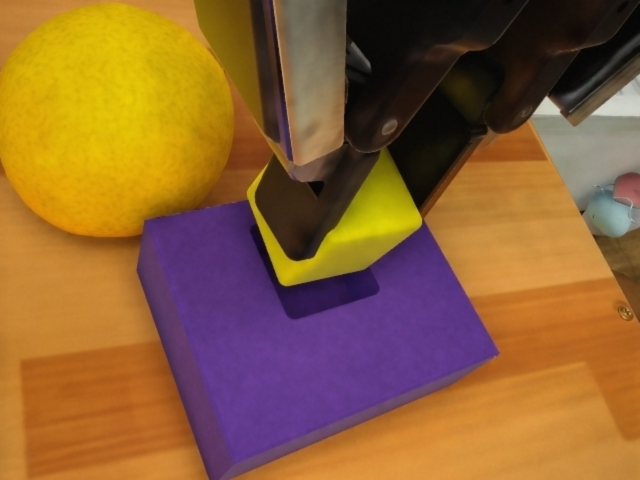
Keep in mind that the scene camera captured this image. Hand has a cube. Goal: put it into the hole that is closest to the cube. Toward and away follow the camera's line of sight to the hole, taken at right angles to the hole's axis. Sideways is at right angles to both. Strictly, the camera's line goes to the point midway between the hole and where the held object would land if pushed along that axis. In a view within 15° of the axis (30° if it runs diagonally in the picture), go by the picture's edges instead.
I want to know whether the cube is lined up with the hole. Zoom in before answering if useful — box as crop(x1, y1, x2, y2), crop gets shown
crop(150, 90, 450, 390)
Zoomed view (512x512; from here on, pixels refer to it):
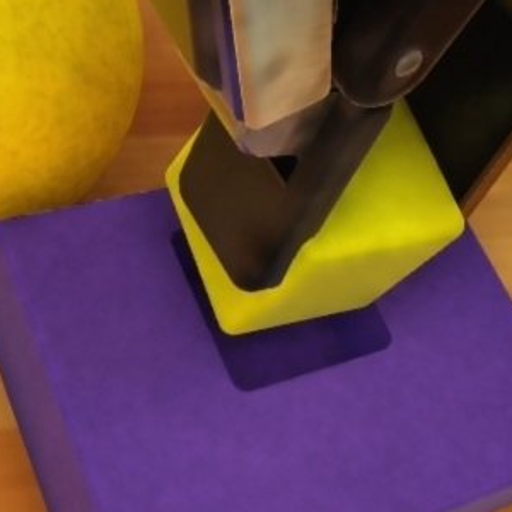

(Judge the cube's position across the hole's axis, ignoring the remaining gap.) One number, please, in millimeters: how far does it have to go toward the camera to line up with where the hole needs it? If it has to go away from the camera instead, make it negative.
+1.4 mm

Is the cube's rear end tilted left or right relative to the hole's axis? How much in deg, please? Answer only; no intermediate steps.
right, 10 degrees

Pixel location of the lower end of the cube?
(265, 242)

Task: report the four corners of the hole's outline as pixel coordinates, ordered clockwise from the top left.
(165, 232), (321, 198), (396, 345), (237, 395)

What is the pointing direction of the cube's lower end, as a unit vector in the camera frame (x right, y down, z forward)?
[-0.47, 0.44, 0.77]

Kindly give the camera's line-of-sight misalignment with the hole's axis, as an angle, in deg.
35 degrees

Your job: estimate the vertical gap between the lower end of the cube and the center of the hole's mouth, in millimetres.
6.7 mm

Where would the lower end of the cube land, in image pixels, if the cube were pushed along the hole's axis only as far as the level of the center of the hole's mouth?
(253, 263)
